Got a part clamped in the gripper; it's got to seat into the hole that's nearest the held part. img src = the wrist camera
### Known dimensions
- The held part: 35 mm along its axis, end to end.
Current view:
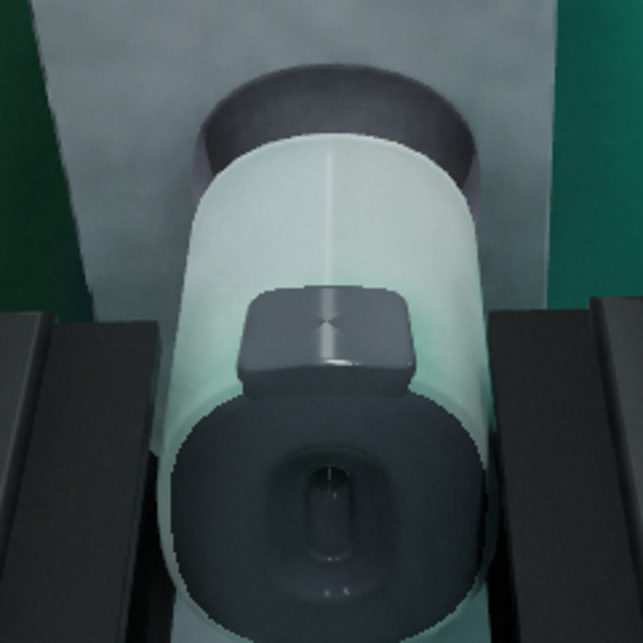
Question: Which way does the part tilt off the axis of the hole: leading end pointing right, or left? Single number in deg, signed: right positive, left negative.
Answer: -1

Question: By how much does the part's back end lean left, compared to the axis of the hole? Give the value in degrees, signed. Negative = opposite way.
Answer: -1

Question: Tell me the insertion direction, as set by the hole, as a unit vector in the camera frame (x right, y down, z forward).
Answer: [-0.03, -0.60, 0.80]

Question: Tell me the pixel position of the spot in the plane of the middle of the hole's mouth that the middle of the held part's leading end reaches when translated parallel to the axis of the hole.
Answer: (336, 226)

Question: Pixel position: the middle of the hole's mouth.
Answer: (337, 195)

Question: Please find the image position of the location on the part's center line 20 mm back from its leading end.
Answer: (332, 399)

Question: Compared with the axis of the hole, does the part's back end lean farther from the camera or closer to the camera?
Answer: Closer

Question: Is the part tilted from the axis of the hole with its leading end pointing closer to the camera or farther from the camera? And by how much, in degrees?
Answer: 8° farther

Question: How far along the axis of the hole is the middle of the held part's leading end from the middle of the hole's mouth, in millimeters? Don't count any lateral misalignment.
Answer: 6.7 mm

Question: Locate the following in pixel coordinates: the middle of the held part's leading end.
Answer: (334, 270)

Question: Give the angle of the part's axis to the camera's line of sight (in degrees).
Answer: 33

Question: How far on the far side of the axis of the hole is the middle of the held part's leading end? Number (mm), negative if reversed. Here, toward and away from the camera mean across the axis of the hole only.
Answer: 3.9

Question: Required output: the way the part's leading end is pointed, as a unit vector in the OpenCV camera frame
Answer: [-0.05, -0.48, 0.88]
